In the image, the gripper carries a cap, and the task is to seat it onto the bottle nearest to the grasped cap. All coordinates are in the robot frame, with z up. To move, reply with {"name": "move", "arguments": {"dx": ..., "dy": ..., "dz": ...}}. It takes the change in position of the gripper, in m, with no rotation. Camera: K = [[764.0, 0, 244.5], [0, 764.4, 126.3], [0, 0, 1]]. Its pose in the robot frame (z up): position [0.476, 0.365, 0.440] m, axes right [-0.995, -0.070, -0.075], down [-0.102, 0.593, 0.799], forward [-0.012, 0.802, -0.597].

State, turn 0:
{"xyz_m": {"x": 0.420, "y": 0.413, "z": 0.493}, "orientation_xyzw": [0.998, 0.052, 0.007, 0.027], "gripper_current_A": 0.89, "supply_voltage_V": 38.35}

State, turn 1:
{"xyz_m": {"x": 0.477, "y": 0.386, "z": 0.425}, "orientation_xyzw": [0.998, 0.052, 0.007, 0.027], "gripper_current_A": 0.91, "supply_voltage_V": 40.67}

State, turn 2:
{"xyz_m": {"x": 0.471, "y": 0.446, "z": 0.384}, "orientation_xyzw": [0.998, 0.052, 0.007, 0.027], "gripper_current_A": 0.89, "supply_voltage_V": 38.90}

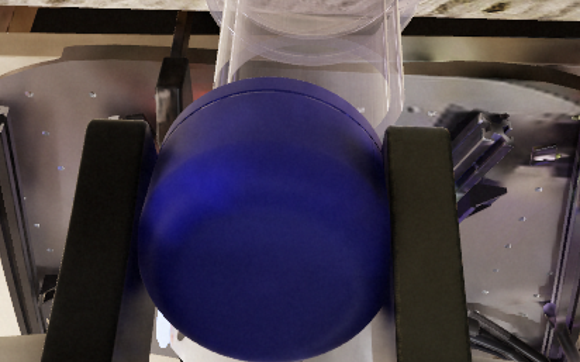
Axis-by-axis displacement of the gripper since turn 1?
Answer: {"x": -0.006, "y": 0.060, "z": -0.041}

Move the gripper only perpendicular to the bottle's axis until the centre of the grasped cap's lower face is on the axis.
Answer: {"name": "move", "arguments": {"dx": -0.004, "dy": -0.006, "dz": 0.000}}
